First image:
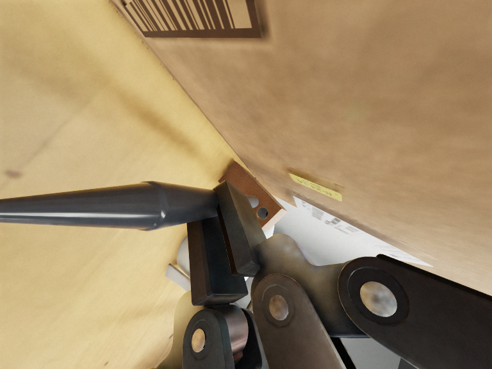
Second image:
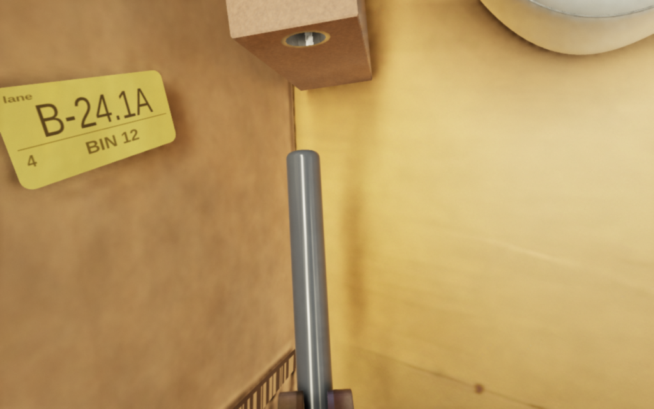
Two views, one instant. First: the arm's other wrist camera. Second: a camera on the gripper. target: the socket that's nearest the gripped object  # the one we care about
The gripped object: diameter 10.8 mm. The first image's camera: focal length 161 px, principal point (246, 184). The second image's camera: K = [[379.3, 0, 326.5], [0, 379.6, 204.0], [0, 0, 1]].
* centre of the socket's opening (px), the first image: (262, 213)
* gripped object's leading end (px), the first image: (253, 201)
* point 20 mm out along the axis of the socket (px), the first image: (256, 211)
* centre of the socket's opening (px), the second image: (305, 39)
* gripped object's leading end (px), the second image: (302, 152)
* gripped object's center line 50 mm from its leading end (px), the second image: (311, 310)
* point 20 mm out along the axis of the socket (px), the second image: (313, 108)
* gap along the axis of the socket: 32.6 mm
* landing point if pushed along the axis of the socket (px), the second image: (290, 48)
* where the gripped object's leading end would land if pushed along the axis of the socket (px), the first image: (263, 205)
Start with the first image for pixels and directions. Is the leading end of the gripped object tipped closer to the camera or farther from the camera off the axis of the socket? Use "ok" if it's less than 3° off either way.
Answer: farther
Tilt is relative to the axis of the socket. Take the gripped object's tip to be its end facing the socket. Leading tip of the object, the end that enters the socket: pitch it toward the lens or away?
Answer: Toward the lens
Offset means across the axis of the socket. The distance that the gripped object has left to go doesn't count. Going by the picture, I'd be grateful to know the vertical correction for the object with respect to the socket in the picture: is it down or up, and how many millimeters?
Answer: Down, 8.1 mm
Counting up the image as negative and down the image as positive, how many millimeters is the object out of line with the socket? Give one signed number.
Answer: -8.1 mm
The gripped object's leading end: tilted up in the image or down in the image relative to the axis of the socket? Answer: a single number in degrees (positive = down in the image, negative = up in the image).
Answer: -5
